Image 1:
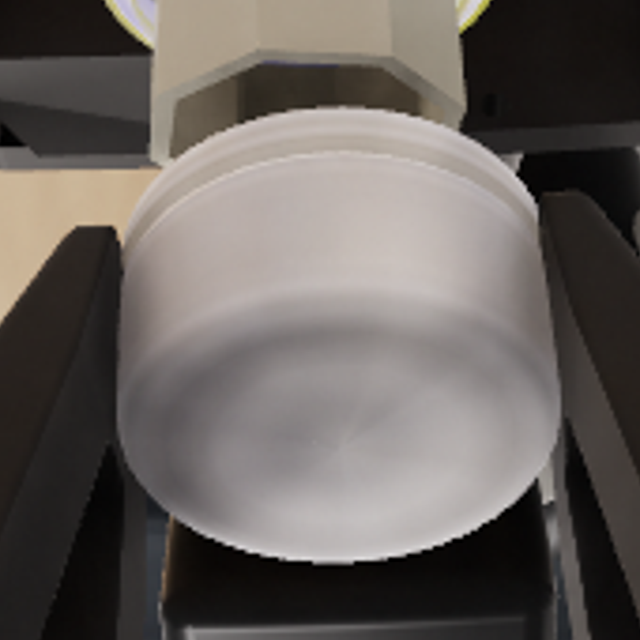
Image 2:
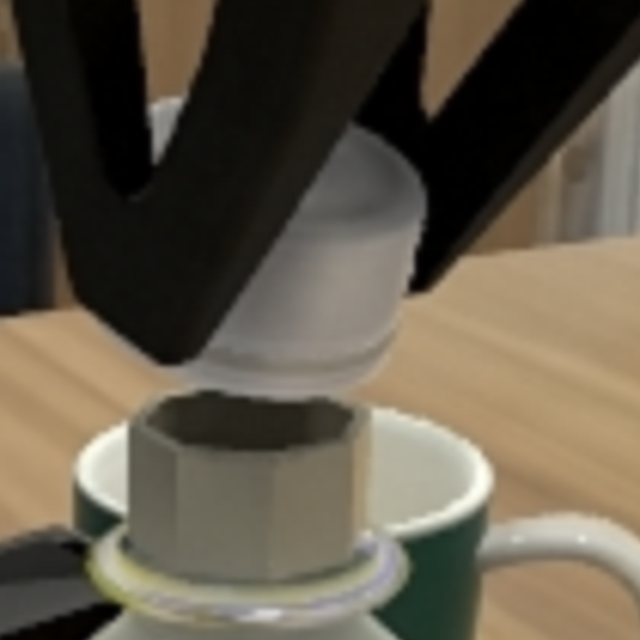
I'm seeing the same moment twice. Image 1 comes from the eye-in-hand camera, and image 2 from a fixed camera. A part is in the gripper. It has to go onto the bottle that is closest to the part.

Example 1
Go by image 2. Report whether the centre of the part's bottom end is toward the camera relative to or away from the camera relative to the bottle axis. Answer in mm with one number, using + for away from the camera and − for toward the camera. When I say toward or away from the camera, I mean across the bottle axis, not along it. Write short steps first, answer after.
Image 2: leading end at (237, 311), bottle at (250, 417)
Image 1: leading end at (334, 268), bottle at (304, 135)
Let g be the gap along the axis, d the offset away from image 2's camera, and s the offset to the right in image 2
s ≈ -1.4 mm
In image 2 it looks 10.0 mm out along the axis: 0.95 g + 0.32 d = 10.0
In image 1 it looks 1.8 mm across the axis (right is positive): -0.65 d - 0.76 s = 1.8
Solving: g = 10.9 mm, d = -1.1 mm
So: -1.1
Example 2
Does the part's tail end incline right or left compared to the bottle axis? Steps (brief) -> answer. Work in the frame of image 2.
Leading end at (237, 311)
10 mm back along its center line: (261, 218)
If it were straight, that would be at (238, 207)
The difference has a component of 22.8 px right
At about 10.83 px/mm, that's 22.8 / 10.83 = 2.1 mm
Its tail end leans asin(2.1 / 10) = 12° that way, so its leading end points left
So: right
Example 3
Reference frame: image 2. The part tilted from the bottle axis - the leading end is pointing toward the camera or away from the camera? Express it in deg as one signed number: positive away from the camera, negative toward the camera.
14
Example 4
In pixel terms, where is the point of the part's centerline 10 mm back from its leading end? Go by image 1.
(338, 375)
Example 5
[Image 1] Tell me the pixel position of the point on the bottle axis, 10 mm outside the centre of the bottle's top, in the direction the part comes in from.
(308, 256)
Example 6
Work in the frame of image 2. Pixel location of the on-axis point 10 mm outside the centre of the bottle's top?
(252, 318)
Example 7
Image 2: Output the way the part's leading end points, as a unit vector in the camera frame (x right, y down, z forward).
[-0.16, 0.76, 0.63]
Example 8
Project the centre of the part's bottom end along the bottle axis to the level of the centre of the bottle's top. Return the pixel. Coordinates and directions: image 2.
(235, 421)
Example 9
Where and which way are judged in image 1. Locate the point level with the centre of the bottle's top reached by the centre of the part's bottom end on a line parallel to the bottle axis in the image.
(329, 135)
